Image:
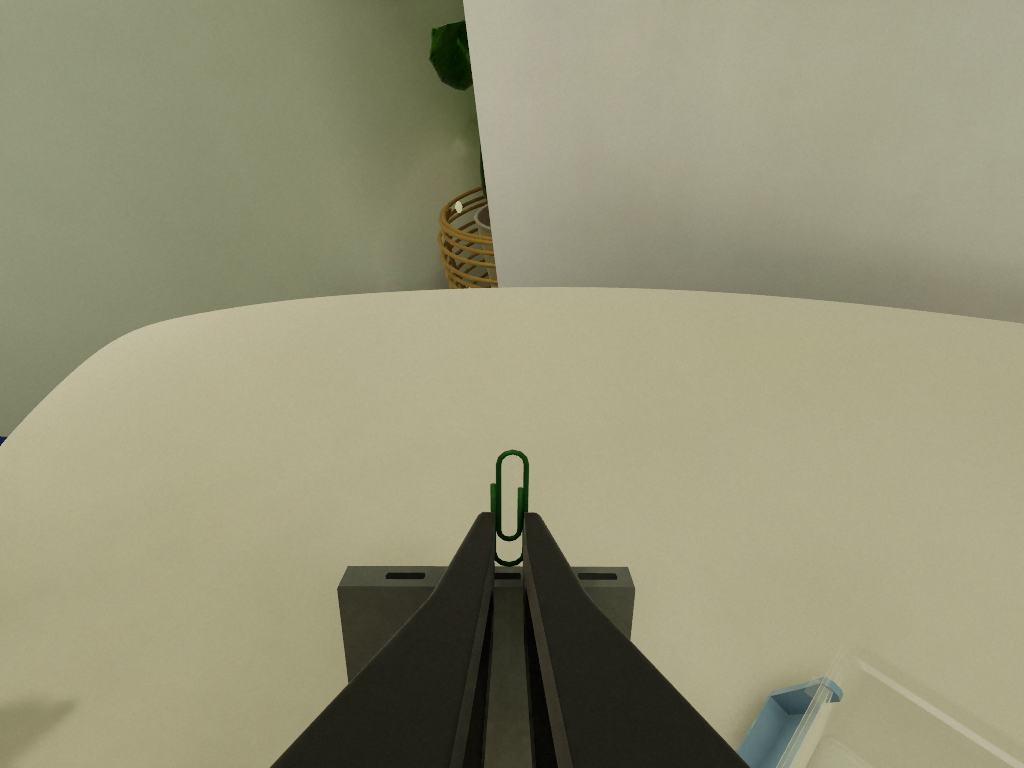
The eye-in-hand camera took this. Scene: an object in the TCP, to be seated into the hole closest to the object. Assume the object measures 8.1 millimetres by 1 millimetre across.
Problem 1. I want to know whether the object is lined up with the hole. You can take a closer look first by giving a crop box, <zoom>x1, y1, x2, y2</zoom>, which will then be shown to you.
<zoom>440, 400, 650, 610</zoom>
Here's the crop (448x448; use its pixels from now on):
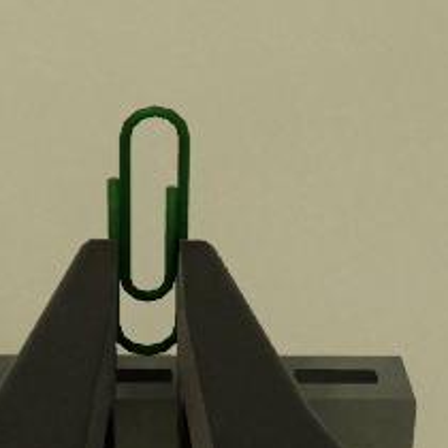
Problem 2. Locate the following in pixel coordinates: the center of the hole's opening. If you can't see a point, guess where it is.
(131, 375)
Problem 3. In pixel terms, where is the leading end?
(147, 355)
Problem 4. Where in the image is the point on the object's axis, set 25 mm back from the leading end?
(148, 145)
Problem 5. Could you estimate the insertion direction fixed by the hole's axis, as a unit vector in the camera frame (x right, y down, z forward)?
[-0.01, 0.95, 0.30]
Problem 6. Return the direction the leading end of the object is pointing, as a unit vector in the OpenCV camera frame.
[-0.01, 0.94, 0.34]
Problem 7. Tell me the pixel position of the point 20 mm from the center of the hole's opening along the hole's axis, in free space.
(131, 215)
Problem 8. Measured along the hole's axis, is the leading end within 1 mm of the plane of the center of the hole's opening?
no
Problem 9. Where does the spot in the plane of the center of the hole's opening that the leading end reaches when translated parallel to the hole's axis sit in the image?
(147, 399)
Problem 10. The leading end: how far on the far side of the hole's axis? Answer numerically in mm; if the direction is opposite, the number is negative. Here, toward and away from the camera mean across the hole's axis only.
-4
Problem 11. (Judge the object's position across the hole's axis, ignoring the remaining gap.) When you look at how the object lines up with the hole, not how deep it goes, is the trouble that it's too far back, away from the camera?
No
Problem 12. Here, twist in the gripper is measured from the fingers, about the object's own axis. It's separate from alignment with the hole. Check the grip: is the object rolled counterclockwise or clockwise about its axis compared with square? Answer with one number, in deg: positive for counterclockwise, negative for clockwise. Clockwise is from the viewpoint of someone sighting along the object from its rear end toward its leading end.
1
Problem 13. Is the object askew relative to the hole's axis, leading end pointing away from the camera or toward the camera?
away
